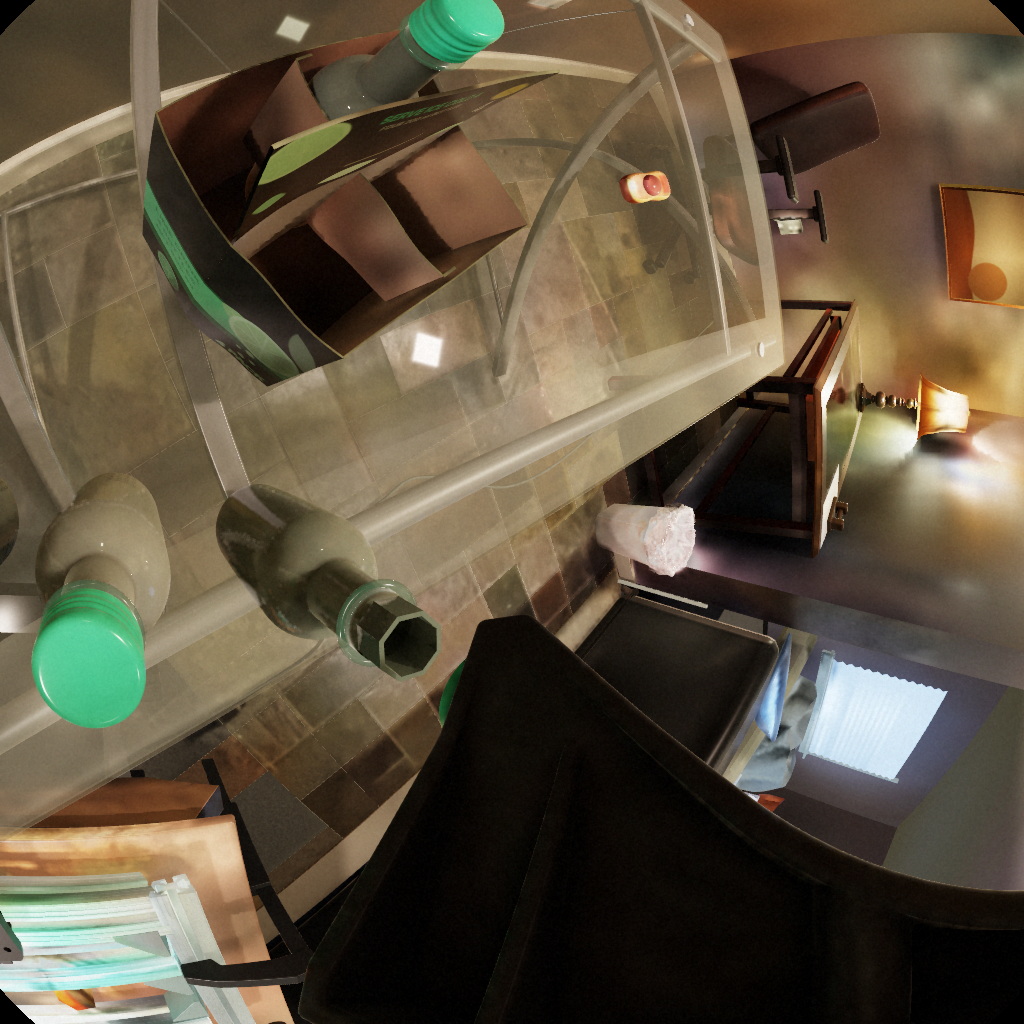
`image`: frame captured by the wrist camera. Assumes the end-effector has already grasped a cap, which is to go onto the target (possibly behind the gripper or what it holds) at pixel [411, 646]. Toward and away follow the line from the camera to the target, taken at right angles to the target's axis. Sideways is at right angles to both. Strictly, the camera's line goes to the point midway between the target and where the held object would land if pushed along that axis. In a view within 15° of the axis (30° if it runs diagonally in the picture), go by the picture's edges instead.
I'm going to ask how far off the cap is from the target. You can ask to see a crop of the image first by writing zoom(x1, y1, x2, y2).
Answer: zoom(300, 600, 570, 870)
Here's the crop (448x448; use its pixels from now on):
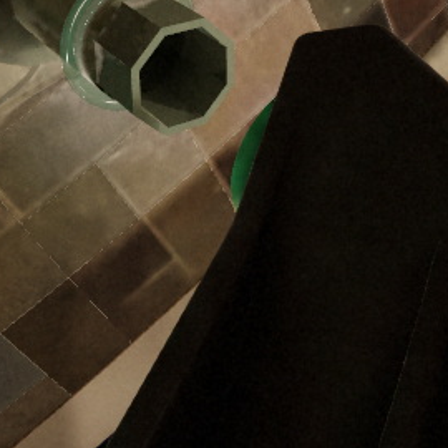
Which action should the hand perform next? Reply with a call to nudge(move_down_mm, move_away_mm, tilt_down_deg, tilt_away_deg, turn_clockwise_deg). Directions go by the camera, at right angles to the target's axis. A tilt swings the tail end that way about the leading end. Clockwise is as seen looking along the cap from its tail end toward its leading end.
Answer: nudge(0.4, -3.1, -1, -1, 0)
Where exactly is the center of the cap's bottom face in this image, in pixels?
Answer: (305, 155)
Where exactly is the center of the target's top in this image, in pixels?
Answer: (184, 77)
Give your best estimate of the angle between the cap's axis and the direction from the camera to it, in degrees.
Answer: 52°
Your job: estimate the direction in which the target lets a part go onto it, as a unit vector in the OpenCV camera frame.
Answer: [-0.69, -0.16, 0.71]
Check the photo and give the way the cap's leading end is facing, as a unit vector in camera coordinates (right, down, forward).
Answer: [-0.69, -0.19, 0.70]
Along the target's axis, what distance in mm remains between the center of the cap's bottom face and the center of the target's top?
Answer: 26.2 mm
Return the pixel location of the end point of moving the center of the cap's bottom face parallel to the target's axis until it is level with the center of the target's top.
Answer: (198, 84)
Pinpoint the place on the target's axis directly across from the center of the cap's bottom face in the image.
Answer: (291, 149)
